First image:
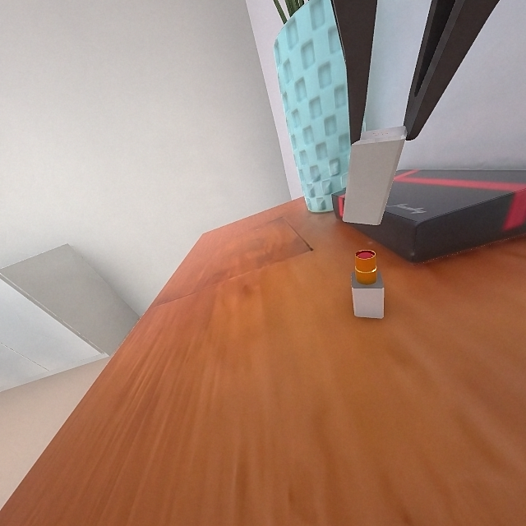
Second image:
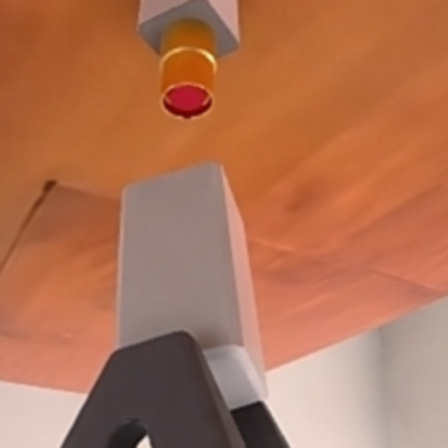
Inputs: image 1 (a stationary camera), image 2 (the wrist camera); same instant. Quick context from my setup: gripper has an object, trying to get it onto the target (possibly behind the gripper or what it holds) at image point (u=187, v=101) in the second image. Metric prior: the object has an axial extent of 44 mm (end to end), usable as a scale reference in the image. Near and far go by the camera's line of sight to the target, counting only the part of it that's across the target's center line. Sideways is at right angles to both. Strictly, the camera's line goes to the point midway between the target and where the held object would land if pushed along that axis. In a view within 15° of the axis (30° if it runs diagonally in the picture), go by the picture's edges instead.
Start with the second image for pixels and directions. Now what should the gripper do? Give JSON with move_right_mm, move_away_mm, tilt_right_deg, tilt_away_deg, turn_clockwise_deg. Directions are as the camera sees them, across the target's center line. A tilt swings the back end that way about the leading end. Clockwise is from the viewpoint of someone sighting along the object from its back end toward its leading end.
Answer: {"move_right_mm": 0.2, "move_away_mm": 0.0, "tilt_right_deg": -3, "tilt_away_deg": 15, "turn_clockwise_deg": 0}

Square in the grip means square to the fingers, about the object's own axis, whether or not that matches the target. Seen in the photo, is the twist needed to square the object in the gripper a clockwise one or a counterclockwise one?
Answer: It's a counterclockwise twist.

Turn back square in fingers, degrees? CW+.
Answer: -13°

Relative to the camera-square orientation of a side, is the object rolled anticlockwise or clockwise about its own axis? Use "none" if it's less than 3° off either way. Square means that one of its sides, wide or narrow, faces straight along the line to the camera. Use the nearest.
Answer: Anticlockwise
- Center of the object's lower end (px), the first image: (363, 214)
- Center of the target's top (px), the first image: (365, 254)
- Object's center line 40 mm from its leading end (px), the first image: (378, 142)
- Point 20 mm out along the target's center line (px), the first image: (363, 229)
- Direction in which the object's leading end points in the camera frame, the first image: [0.21, 0.71, 0.67]
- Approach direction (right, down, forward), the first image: [0.32, 0.82, 0.46]
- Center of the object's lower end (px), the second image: (184, 208)
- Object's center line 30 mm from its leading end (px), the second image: (191, 325)
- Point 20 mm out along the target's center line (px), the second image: (186, 167)
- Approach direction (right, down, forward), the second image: [-0.03, -0.90, 0.43]
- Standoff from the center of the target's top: 30.8 mm
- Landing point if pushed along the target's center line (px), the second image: (186, 101)
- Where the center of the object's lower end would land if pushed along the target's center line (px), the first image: (365, 254)
